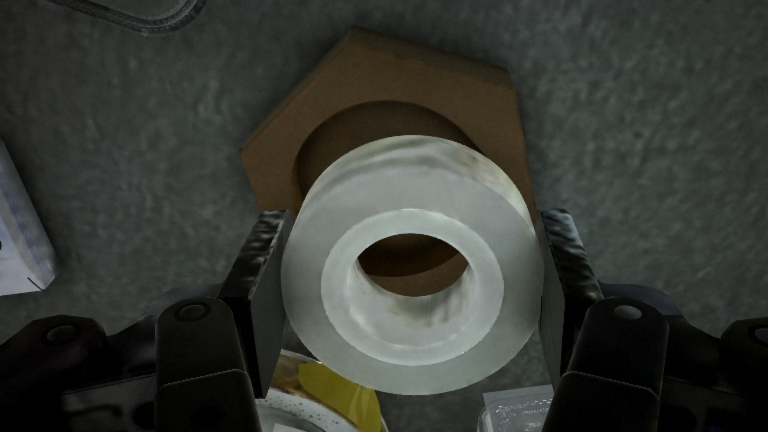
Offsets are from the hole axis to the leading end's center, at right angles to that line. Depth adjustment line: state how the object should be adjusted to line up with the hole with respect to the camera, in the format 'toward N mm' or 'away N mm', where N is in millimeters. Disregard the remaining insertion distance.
away 4.3 mm
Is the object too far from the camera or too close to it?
Too close to the camera, by 4.3 mm.
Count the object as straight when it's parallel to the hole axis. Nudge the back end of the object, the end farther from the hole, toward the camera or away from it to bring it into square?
Away from it
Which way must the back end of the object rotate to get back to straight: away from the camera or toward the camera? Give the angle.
Away from the camera, 3°
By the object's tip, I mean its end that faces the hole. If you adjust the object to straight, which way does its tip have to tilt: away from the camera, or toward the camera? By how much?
Toward the camera, 3 degrees
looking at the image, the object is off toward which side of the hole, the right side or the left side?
the right side
